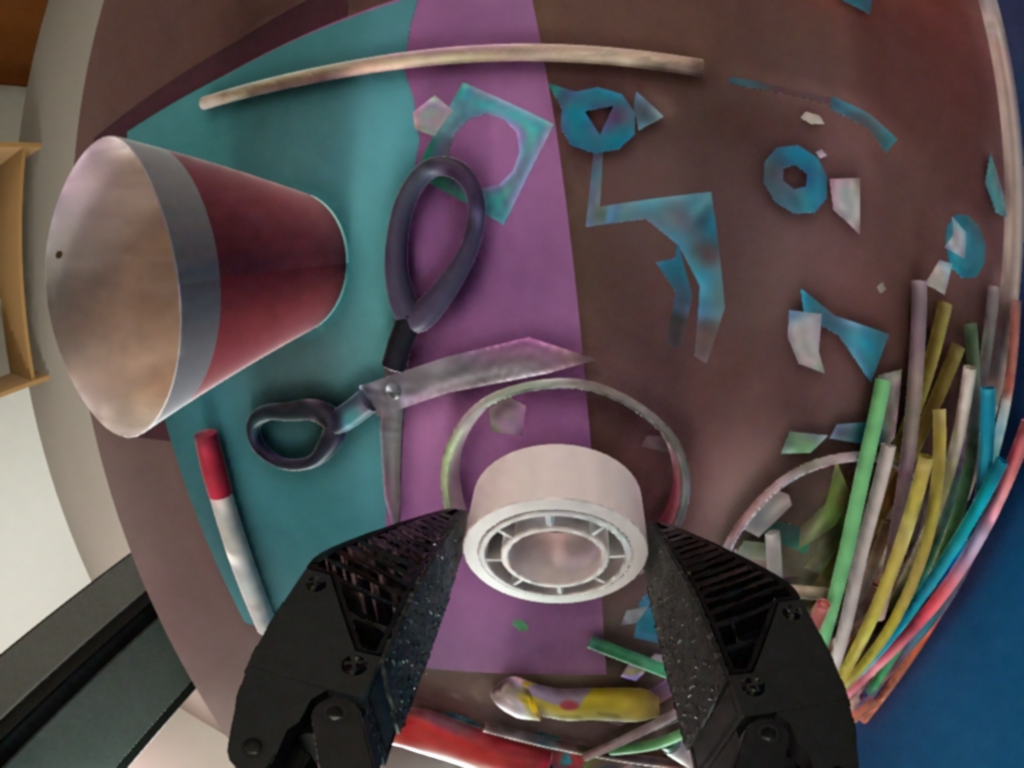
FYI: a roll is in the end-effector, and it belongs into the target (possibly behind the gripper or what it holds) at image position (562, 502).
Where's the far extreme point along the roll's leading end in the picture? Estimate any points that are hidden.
[546, 553]

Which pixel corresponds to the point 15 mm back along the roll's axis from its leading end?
[555, 544]

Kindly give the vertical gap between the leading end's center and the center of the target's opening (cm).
1.23 cm

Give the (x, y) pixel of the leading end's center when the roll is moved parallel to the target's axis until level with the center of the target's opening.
[560, 487]

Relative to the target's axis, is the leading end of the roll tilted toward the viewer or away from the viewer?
Toward

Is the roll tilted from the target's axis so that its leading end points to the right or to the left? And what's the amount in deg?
Left, 6 degrees

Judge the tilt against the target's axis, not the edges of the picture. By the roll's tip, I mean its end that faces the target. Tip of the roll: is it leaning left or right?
Left.

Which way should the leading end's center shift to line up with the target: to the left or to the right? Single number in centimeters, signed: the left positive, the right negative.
-0.14

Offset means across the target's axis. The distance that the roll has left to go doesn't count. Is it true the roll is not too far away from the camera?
Yes
